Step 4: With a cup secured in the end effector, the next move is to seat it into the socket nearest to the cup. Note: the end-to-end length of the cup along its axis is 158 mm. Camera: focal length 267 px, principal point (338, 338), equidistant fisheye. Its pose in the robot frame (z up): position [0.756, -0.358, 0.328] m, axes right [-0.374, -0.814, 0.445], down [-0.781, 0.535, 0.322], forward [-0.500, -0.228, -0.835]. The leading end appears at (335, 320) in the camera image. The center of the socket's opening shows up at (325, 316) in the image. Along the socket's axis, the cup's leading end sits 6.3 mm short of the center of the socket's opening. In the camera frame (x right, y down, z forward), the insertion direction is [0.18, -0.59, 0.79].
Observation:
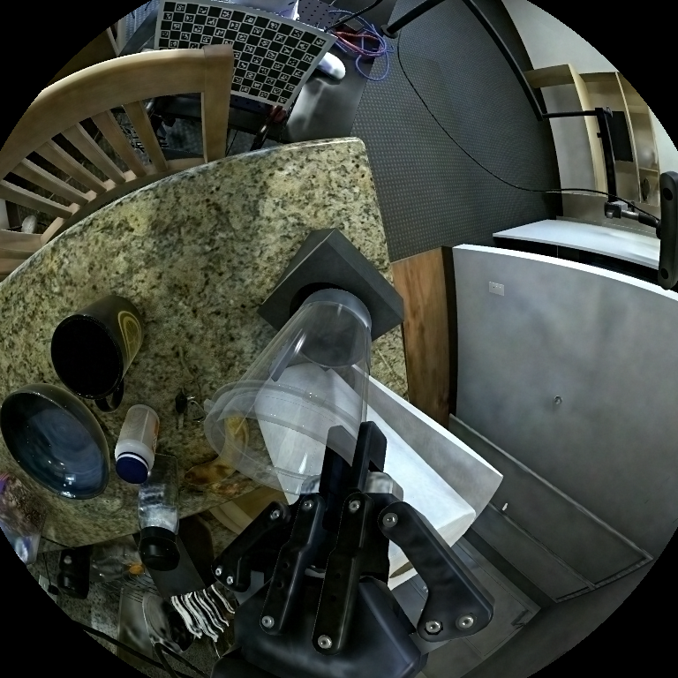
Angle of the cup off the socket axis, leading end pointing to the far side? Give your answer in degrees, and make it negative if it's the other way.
0

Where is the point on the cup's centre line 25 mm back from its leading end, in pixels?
(329, 334)

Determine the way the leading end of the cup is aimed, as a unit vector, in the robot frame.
[-0.02, -0.65, -0.76]

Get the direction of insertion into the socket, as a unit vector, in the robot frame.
[0.00, -0.64, -0.77]

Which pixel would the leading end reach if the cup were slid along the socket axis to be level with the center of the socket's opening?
(336, 317)

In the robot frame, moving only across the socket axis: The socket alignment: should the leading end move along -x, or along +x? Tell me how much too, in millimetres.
4.5 mm +x

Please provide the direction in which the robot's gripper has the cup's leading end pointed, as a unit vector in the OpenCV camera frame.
[0.19, -0.58, 0.79]

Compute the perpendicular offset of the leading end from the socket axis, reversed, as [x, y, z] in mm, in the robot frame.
[4.5, 8.4, -7.0]
